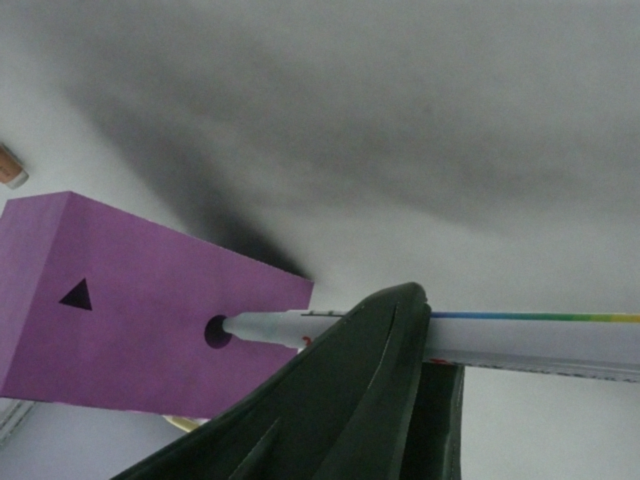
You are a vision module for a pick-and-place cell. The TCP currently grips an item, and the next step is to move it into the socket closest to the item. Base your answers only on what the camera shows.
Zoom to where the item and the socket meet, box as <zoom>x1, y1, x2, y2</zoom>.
<zoom>190, 260, 300, 370</zoom>
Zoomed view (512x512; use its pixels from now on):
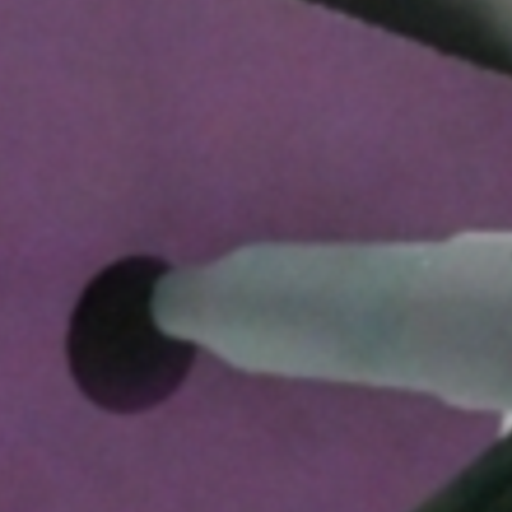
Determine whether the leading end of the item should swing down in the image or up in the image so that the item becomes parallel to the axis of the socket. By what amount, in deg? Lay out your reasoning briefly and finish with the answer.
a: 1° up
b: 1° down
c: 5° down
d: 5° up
Leading end at [144, 300]
30 mm back along its center line: [436, 317]
If it were straight, that would be at [436, 364]
The difference has a component of 45.4 px up in the image
At about 17.46 px/mm, that's 45.4 / 17.46 = 2.6 mm
Its rear end leans asin(2.6 / 30) = 5° that way, so its leading end points down in the image
=> d
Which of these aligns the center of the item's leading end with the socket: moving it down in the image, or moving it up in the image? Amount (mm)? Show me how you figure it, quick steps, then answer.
Leading end at [144, 300], socket at [135, 334]
Gap along the axis ≈ 0.4 mm
Pushed straight in, it lands at [141, 300]
Its miss has a component of 34.9 px up in the image
Scale that way ≈ 15.29 px/mm
Offset = 34.9 / 15.29 = 2.3 mm
=> 2.3 mm down
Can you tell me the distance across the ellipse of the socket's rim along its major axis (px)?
163
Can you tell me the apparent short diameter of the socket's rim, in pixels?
131
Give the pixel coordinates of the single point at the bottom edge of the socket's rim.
[114, 413]
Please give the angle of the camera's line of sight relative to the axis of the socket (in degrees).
35
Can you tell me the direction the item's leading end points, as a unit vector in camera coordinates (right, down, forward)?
[-0.70, 0.08, 0.71]
